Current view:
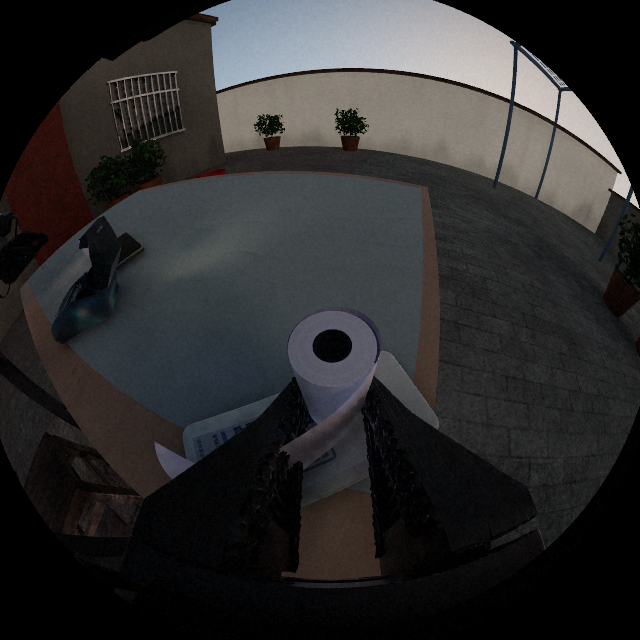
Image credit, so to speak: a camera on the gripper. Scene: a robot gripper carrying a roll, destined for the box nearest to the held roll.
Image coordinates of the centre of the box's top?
[307, 438]
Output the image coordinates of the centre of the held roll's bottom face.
[302, 441]
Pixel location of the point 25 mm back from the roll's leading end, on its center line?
[293, 431]
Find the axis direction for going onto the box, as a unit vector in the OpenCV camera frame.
[0.02, 0.66, 0.75]
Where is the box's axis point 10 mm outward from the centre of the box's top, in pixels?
[306, 434]
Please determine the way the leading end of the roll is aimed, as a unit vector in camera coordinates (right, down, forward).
[0.06, 0.62, 0.78]
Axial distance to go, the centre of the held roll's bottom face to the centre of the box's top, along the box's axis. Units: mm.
Unclear when looking along the axis: probably 5 to 19 mm. A side view would help.
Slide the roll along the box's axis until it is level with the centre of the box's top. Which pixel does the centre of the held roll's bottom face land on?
[304, 446]
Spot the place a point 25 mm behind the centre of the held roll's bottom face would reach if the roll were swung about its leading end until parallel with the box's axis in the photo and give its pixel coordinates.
[296, 428]
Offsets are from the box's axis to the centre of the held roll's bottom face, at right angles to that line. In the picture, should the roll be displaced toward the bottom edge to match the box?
No
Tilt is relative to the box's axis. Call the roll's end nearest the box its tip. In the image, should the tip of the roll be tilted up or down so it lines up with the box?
down
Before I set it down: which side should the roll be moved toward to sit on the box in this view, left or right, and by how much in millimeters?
Right, 1.7 millimeters
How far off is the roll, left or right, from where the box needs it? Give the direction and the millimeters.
1.7 mm left
